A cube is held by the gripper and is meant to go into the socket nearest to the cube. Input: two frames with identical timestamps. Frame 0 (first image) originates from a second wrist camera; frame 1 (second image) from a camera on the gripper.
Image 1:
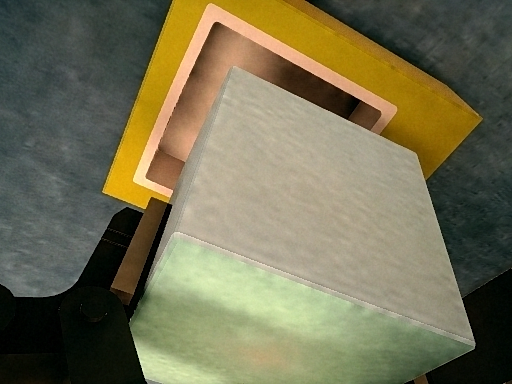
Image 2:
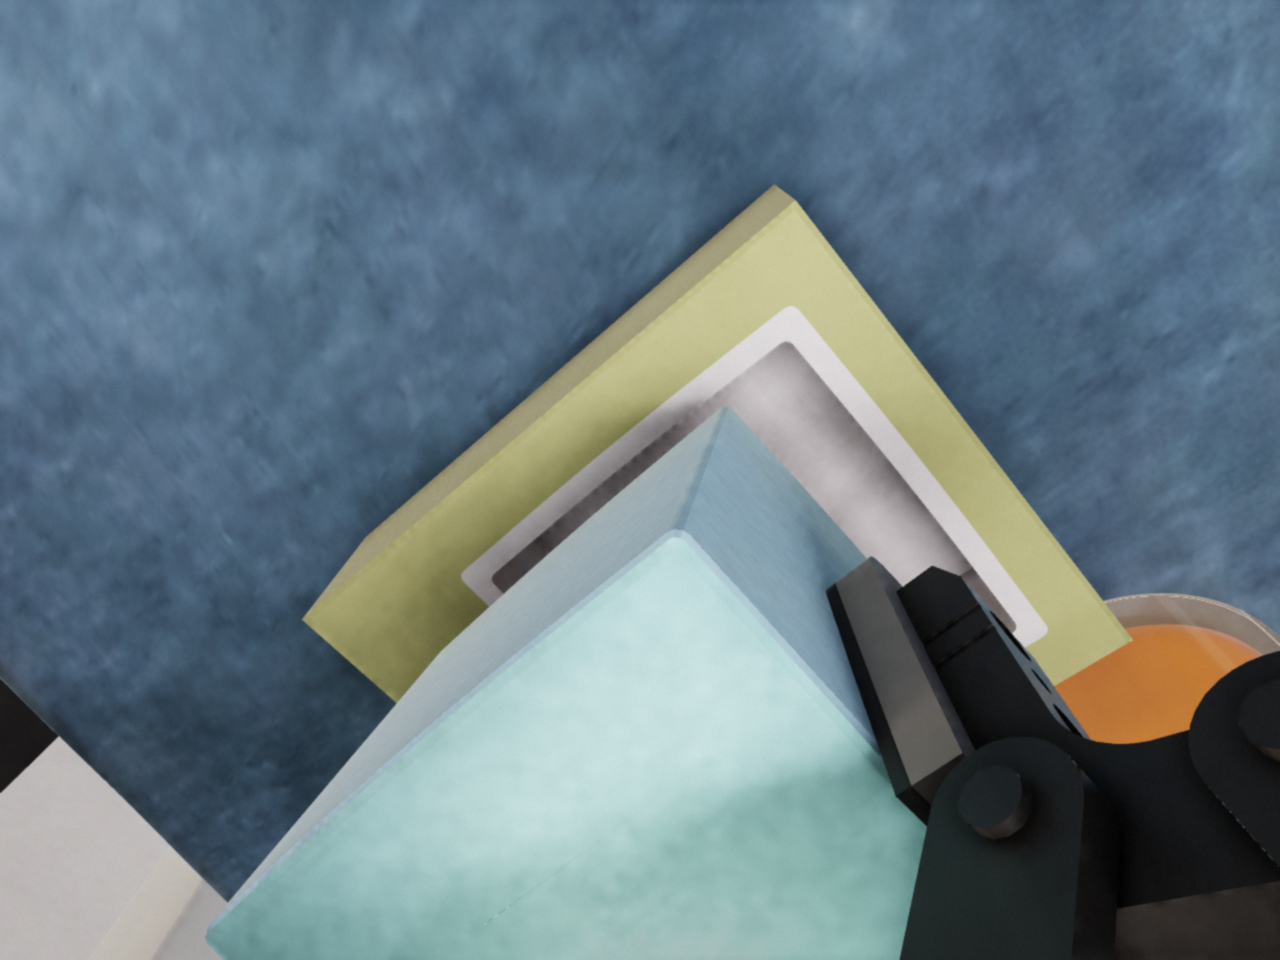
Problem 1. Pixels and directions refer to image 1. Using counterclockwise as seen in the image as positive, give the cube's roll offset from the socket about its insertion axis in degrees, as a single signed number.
2
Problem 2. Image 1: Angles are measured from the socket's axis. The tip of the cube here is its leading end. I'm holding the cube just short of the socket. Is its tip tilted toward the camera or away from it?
Toward the camera.
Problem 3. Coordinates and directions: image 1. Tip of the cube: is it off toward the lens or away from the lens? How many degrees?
Toward the lens, 8°
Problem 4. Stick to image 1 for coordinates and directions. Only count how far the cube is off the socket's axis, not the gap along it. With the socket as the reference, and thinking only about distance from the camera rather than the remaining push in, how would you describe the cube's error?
Further from the camera than the target
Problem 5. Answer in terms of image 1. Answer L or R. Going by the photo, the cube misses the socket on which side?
R
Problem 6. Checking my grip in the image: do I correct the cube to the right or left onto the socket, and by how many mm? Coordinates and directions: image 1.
Left, 8.8 mm
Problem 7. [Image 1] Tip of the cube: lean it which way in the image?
Left
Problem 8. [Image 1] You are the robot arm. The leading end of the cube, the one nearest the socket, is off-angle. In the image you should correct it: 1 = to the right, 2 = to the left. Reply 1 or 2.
2
